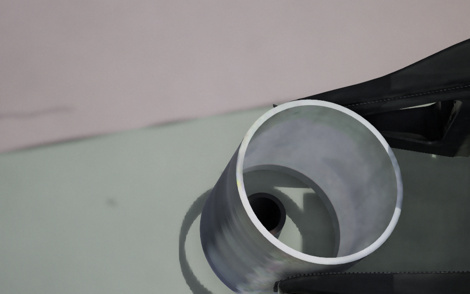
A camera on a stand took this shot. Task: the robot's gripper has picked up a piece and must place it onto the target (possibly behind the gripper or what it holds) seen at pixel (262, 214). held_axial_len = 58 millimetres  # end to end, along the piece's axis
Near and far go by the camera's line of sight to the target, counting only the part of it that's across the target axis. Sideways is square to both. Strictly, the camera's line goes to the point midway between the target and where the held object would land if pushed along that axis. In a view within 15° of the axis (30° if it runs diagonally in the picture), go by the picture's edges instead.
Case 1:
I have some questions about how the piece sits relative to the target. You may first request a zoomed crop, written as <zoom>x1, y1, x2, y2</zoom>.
<zoom>150, 44, 400, 294</zoom>
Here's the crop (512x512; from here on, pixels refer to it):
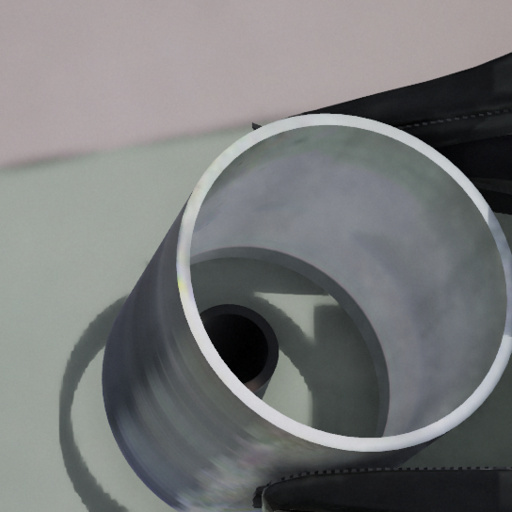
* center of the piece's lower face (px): [247, 386]
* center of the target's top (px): [230, 348]
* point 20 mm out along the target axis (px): [244, 310]
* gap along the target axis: 5.6 mm
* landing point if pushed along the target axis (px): [244, 396]

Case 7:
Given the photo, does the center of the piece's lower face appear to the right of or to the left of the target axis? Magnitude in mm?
5.4 mm right

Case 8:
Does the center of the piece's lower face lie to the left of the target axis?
no

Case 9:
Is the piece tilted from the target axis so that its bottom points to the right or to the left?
left

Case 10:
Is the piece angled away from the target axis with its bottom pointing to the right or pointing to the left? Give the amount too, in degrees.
8° left

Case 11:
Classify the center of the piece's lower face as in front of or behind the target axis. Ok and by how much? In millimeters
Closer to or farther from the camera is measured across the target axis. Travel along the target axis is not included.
7.7 mm in front
